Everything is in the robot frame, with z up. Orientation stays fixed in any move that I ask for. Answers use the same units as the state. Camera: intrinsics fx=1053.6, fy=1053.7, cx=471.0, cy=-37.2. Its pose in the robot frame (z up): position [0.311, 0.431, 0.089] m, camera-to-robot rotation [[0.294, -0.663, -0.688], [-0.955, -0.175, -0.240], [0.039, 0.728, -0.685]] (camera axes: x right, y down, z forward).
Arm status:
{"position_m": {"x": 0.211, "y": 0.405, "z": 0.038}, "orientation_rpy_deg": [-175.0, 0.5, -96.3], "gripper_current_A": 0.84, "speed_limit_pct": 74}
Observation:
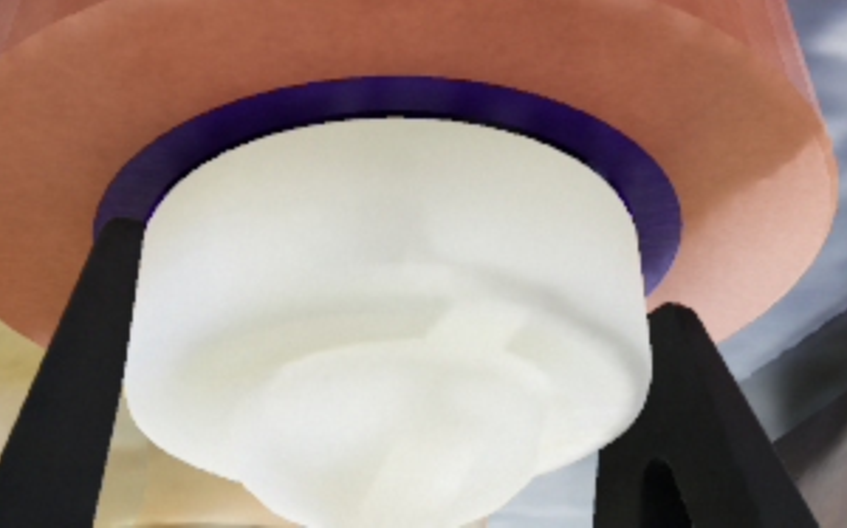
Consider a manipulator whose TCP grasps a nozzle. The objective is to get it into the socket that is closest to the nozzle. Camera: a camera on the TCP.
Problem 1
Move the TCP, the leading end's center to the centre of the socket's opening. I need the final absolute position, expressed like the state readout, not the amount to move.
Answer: {"x": 0.208, "y": 0.404, "z": 0.037}

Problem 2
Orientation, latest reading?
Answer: [-175.0, 0.5, -96.3]

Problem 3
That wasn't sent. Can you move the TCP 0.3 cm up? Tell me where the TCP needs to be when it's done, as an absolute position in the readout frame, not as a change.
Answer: {"x": 0.211, "y": 0.405, "z": 0.041}
